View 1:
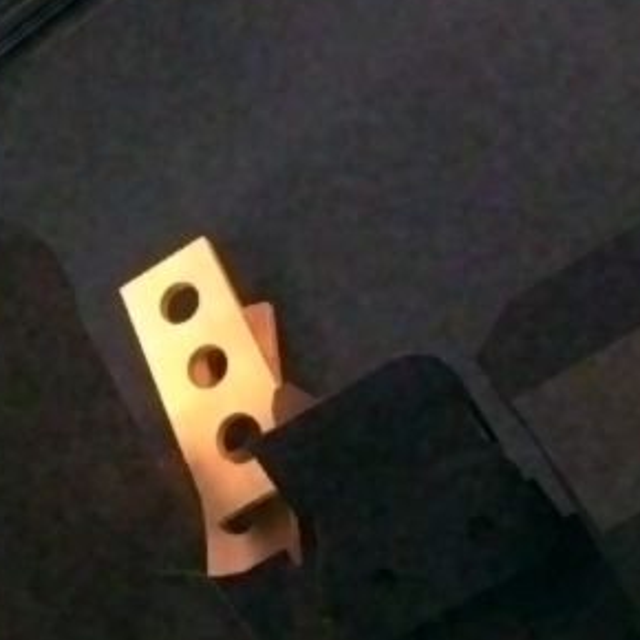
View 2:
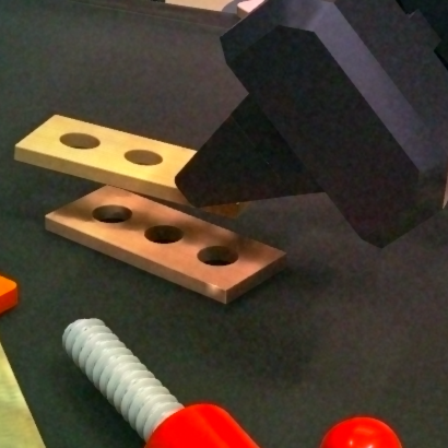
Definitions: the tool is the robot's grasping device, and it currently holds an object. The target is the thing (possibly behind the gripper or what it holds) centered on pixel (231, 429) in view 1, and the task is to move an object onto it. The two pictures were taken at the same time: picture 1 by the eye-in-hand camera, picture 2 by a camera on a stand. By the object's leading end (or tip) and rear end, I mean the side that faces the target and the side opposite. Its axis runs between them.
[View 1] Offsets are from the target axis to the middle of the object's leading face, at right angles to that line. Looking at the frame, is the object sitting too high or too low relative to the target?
Too high
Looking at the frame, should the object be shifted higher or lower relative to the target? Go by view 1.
Lower
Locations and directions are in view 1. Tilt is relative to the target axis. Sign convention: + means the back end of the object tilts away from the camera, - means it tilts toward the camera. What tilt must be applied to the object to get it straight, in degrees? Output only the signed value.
+6
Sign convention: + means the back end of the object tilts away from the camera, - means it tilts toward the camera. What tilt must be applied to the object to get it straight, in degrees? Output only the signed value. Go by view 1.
+6
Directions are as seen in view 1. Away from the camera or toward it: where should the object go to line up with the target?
Toward it
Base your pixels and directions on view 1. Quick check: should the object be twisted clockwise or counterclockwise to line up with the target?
clockwise
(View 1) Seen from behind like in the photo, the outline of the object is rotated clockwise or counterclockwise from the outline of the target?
counterclockwise
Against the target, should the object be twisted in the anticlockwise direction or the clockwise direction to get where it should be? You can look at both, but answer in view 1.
clockwise
